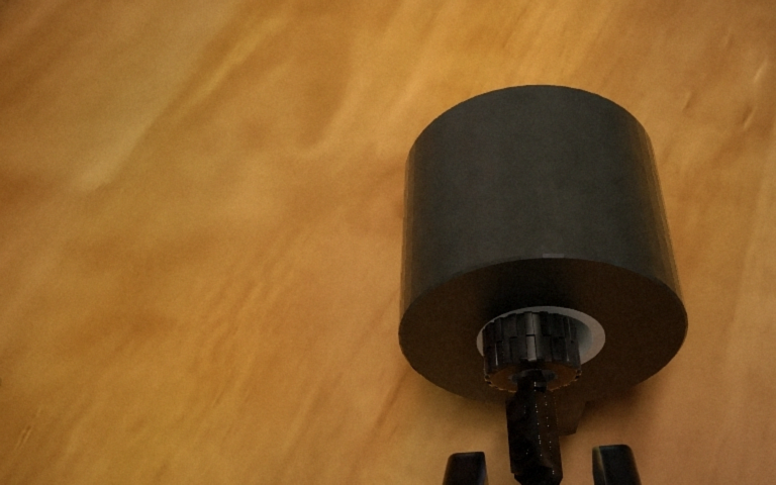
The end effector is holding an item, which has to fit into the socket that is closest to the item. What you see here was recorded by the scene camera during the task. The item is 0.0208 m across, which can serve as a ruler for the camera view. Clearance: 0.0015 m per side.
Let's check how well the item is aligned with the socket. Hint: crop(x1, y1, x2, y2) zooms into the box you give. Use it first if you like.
crop(340, 115, 710, 485)
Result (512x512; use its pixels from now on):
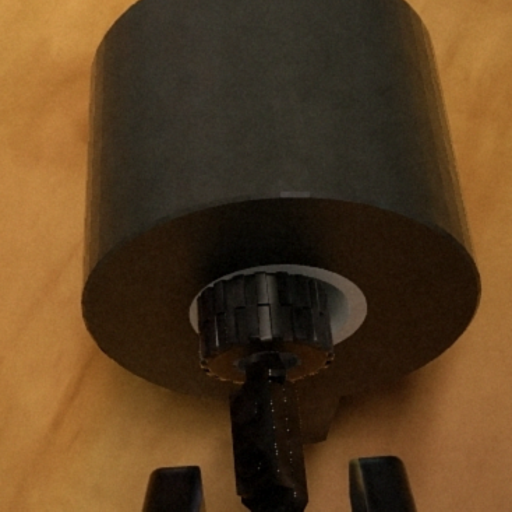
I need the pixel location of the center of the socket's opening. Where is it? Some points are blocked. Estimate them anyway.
(277, 313)
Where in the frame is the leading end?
(260, 296)
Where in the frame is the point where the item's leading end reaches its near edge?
(258, 269)
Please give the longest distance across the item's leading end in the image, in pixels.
131 px
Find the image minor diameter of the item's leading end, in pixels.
52 px
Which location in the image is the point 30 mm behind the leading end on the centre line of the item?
(278, 482)
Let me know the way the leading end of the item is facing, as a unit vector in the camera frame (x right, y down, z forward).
[-0.01, -0.87, 0.49]
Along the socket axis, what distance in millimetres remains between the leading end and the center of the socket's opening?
1.9 mm
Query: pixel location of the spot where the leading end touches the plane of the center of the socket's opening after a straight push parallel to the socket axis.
(260, 286)
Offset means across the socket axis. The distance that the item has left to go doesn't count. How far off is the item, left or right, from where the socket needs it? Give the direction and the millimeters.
2.5 mm left
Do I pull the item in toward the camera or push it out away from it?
Push it out away from the camera, 8.5 mm.
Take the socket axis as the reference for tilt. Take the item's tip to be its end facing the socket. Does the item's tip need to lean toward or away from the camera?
It needs to lean away from the camera.
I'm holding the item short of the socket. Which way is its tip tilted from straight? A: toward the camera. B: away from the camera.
A
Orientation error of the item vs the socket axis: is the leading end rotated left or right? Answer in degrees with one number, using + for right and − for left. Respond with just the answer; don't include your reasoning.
-1
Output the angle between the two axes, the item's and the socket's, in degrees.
9 degrees
